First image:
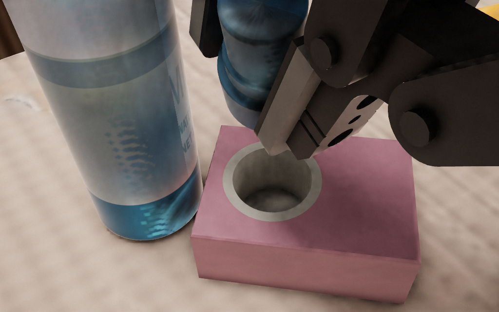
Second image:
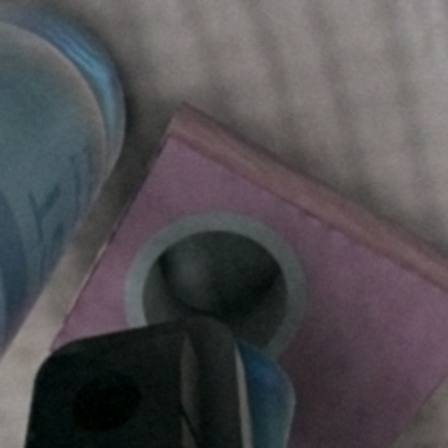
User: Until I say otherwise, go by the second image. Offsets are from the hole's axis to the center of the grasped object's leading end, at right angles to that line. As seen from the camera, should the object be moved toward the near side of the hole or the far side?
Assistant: far
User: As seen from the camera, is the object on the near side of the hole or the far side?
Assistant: near
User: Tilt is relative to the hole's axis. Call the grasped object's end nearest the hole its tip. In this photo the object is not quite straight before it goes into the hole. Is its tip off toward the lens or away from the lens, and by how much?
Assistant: Toward the lens, 24°
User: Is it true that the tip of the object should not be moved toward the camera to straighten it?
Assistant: Yes
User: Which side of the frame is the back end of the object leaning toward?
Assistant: Left
